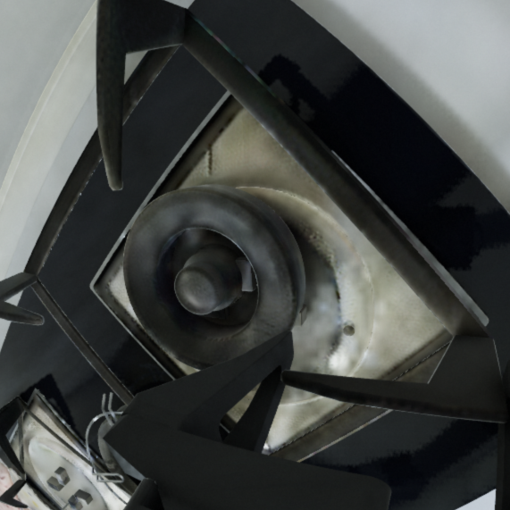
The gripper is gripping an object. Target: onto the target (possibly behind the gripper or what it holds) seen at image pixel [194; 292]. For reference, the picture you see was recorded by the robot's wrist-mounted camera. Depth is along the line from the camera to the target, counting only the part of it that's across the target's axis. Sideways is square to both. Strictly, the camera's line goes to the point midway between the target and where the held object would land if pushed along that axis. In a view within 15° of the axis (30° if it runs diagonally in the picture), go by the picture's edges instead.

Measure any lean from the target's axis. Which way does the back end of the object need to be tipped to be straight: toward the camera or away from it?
The back end needs to be tipped toward the camera.
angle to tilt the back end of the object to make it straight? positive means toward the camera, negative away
+2°
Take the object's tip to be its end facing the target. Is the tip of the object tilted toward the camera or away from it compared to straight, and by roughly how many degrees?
Toward the camera, 2°
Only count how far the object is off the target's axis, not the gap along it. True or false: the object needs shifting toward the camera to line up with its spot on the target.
False
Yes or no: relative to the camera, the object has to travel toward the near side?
No
